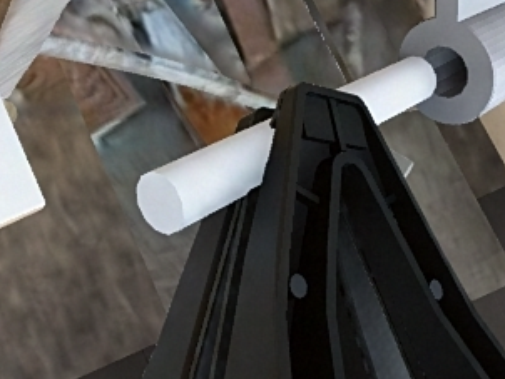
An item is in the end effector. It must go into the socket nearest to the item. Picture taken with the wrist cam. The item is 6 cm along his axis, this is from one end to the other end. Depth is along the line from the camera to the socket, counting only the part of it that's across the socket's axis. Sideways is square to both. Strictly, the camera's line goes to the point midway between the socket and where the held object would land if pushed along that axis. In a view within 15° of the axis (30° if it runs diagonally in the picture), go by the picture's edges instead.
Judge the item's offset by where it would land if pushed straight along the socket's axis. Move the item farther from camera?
No
